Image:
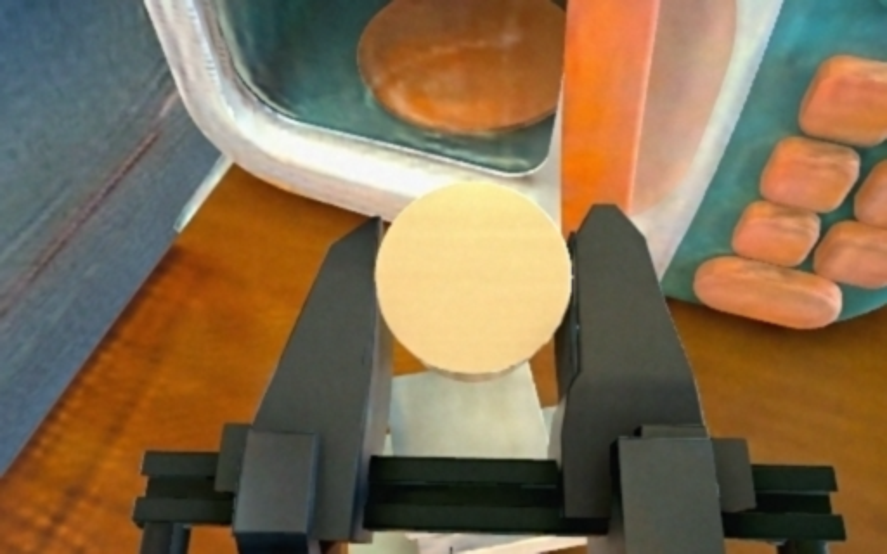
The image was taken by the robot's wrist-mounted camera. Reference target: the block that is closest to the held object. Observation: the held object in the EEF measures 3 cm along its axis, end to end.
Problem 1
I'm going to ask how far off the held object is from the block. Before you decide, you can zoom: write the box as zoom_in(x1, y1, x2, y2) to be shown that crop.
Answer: zoom_in(220, 54, 720, 554)
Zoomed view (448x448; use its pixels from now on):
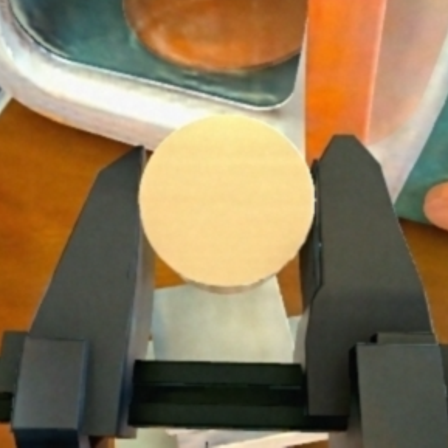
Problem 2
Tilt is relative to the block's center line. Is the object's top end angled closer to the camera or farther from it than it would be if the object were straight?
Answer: It's angled closer to the camera.
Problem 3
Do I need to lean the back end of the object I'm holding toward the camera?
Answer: No.
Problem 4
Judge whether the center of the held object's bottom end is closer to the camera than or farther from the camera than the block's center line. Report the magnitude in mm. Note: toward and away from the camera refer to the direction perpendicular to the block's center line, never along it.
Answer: farther, 19 mm
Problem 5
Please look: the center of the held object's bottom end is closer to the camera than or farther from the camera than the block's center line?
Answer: farther
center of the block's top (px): [222, 338]
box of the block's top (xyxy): [144, 268, 308, 418]
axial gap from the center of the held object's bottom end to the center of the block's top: 18 mm
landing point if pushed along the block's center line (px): [224, 263]
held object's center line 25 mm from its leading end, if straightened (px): [228, 151]
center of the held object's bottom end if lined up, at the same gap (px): [223, 305]
